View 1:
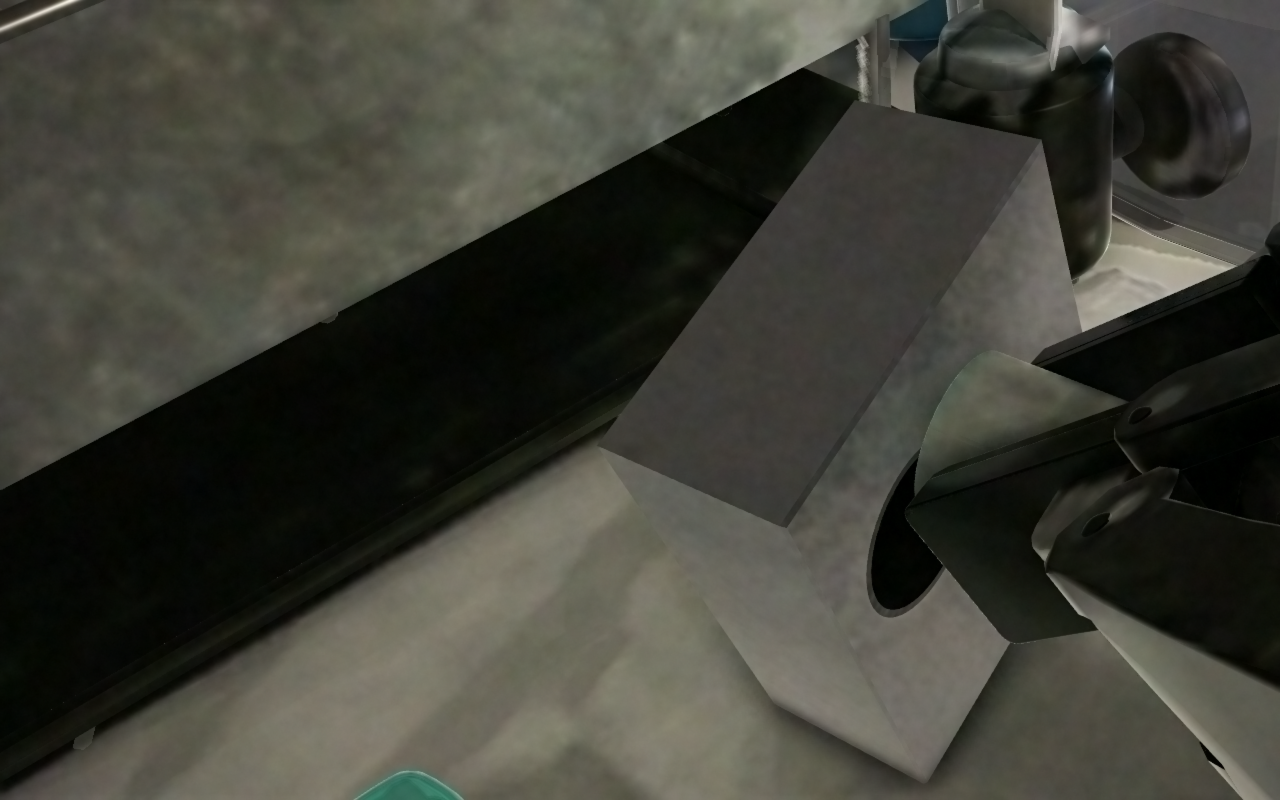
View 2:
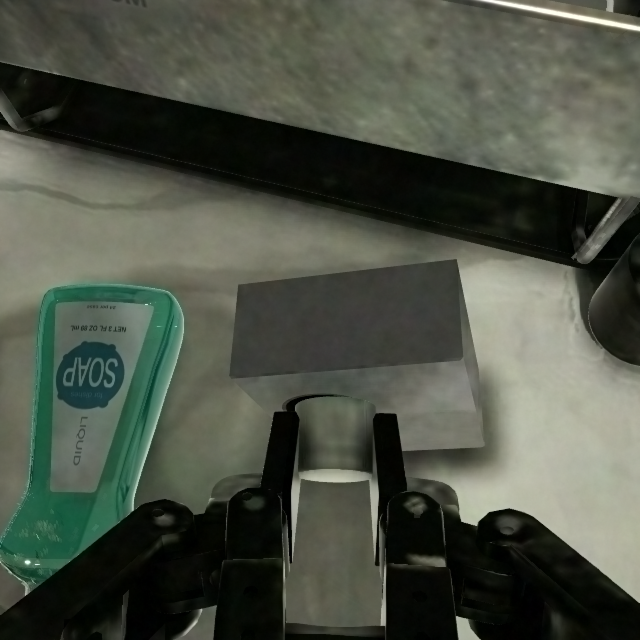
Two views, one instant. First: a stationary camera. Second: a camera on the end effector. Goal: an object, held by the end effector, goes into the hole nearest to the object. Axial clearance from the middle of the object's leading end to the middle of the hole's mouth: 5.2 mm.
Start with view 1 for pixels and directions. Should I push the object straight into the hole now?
No. Tilt the object's back end 3° up in the image and 4° toward the camera, pivoting on its leading end. Shift the object 13.0 mm down in the image and 10.4 mm away from the camera. Then guide it straight in.
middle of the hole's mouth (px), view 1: [922, 525]
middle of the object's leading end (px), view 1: [961, 434]
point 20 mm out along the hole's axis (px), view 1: [1058, 581]
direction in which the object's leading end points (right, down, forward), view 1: [-0.76, -0.35, 0.54]
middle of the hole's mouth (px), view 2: [325, 409]
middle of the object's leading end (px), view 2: [335, 407]
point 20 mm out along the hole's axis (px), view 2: [323, 474]
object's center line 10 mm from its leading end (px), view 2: [335, 442]
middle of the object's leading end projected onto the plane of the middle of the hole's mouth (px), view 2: [336, 389]
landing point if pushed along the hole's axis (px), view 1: [926, 421]

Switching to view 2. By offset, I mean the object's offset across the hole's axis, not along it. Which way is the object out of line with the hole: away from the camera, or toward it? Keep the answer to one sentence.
It is out of line toward the camera.
